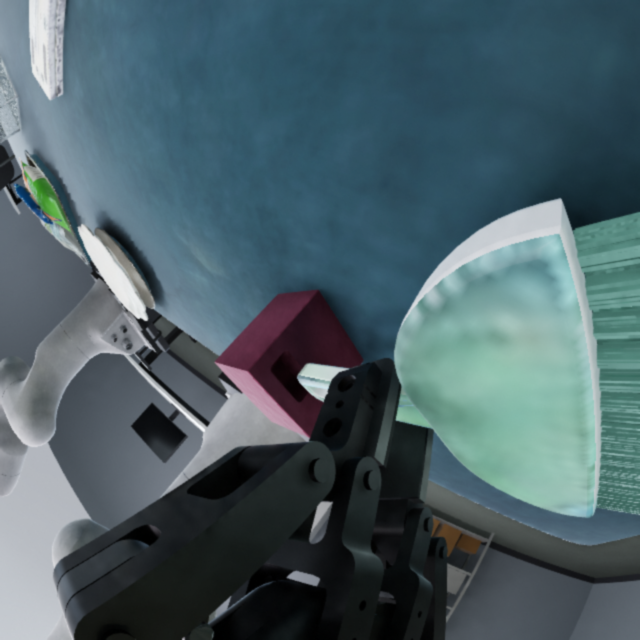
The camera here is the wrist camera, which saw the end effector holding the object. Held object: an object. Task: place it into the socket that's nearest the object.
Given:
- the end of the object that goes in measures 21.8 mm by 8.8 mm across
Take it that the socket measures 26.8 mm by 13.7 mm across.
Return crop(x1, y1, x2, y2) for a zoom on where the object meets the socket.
crop(250, 260, 470, 480)
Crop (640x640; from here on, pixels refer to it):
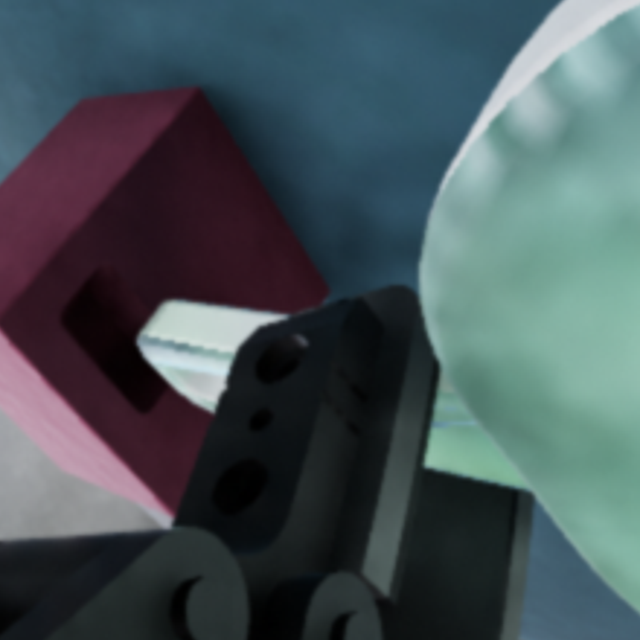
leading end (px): (172, 354)
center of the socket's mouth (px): (125, 340)
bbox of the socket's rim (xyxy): [55, 257, 188, 419]
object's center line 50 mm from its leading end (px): (389, 398)
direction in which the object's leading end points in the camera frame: [-0.59, 0.03, 0.81]
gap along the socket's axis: 5.2 mm
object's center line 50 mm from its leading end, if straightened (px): (413, 404)
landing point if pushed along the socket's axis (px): (153, 350)
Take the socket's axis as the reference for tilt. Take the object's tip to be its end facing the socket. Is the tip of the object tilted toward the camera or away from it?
away
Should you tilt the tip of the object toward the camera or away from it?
toward
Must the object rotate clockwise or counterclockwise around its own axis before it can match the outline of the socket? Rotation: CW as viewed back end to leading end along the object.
clockwise
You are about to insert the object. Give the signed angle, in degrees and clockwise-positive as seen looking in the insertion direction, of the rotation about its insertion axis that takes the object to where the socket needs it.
+3°
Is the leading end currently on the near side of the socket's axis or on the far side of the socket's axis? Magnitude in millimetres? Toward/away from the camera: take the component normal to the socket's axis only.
far side, 6.5 mm
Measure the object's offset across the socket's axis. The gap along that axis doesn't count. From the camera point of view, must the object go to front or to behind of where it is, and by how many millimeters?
To front, 6.5 mm
